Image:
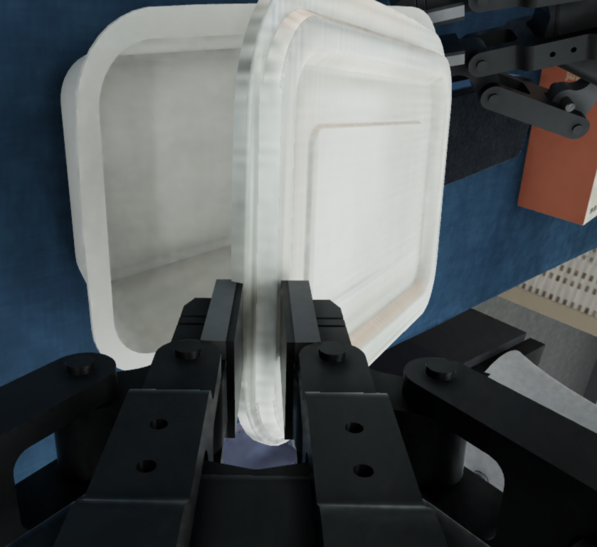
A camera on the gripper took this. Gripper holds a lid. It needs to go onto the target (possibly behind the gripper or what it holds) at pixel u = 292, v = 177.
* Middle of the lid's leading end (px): x=365, y=201
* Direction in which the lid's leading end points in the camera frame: [-0.87, -0.14, 0.47]
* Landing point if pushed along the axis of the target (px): x=294, y=175
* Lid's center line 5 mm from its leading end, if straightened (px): x=376, y=205
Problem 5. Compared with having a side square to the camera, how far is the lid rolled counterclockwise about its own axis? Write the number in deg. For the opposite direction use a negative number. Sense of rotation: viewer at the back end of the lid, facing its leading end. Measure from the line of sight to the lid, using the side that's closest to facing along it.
8
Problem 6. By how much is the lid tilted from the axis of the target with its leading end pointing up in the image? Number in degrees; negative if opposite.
-14
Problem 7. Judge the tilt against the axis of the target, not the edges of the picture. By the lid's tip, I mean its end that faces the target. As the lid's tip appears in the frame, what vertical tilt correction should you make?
Tip tilted up
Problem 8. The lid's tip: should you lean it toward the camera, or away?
away
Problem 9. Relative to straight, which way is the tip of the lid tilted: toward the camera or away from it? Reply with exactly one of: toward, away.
toward
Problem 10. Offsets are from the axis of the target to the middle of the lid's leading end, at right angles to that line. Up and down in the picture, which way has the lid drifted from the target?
Up
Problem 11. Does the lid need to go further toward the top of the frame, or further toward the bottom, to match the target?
Further toward the bottom
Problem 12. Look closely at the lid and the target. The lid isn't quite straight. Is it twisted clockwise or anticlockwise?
clockwise
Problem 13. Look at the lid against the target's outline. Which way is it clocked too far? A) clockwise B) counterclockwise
A
